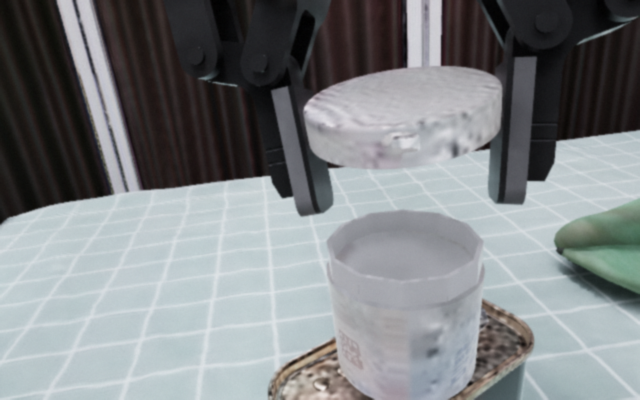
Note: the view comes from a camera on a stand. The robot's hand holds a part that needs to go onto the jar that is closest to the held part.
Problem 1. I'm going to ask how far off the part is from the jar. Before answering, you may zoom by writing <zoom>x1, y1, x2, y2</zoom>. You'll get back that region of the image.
<zoom>280, 0, 570, 290</zoom>
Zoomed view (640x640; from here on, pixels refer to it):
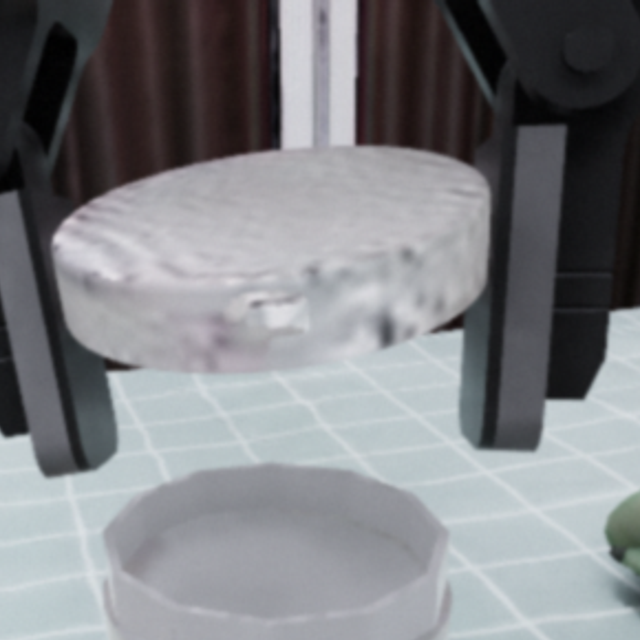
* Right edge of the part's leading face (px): x=485, y=259
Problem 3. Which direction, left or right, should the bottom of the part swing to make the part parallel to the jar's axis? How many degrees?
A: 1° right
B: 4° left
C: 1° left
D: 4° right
B
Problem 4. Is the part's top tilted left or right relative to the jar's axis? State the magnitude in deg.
Left, 4°
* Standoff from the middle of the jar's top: 35.7 mm
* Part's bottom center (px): x=267, y=283
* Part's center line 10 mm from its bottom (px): x=260, y=210
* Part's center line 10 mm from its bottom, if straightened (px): x=266, y=207
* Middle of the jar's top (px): x=270, y=531
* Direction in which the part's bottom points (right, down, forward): [0.17, 0.87, 0.47]
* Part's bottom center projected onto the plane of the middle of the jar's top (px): x=272, y=523
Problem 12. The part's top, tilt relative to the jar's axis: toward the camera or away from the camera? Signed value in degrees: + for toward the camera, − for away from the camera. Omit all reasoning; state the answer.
7
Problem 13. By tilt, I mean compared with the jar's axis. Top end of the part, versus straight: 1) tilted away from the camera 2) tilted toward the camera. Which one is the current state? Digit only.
2
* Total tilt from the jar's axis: 8°
